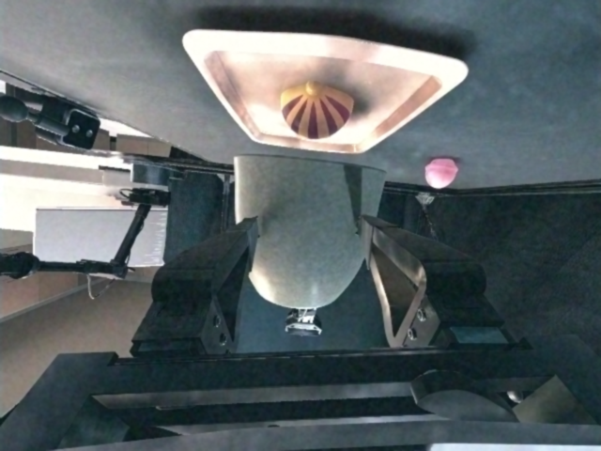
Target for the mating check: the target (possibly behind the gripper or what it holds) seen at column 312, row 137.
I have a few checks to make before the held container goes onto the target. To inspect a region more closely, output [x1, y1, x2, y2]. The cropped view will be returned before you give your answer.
[210, 80, 410, 280]
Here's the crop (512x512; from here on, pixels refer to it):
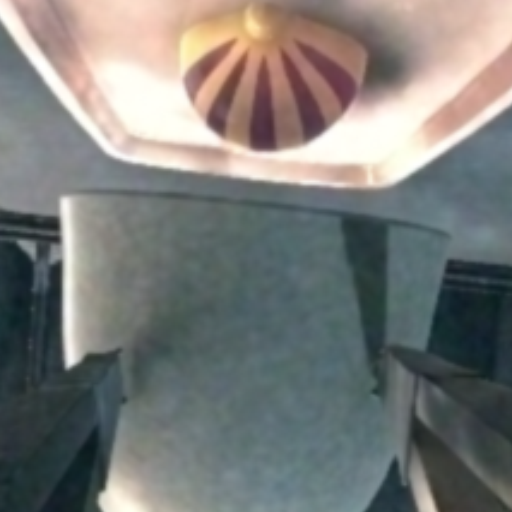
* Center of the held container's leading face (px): (255, 218)
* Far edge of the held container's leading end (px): (253, 229)
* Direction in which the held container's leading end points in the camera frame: [0.10, -0.98, -0.18]
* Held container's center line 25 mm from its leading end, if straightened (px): (246, 294)
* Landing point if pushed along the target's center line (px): (262, 154)
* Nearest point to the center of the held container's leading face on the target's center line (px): (254, 214)
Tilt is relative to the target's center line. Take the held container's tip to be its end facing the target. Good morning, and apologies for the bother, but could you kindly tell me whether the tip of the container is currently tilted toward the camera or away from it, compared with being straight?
Toward
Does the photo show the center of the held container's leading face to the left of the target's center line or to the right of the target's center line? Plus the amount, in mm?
1 mm right
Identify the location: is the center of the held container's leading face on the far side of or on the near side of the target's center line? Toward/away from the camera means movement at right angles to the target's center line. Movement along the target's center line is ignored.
Far side
